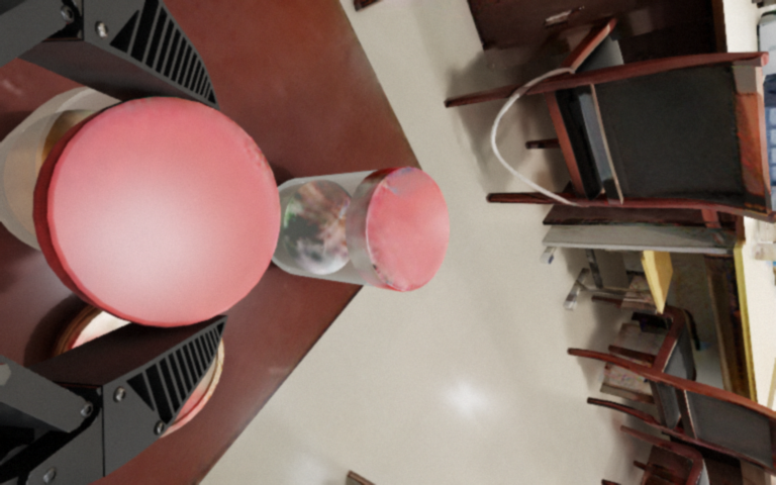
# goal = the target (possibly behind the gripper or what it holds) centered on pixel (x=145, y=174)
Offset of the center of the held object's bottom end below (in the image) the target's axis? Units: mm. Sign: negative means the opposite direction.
14
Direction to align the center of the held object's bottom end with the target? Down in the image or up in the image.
Up
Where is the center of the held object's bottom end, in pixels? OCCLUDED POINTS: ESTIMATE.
(164, 213)
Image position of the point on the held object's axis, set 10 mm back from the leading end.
(176, 213)
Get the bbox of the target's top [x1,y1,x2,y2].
[35, 82, 229, 264]
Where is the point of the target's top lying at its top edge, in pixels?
(129, 81)
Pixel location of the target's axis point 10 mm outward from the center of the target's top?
(155, 173)
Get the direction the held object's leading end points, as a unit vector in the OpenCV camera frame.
[-0.72, -0.05, 0.69]
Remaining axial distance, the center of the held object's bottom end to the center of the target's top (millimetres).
16 mm
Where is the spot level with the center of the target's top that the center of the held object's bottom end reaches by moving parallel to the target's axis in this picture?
(148, 213)
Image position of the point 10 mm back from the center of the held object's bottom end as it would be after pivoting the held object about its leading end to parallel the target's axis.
(176, 212)
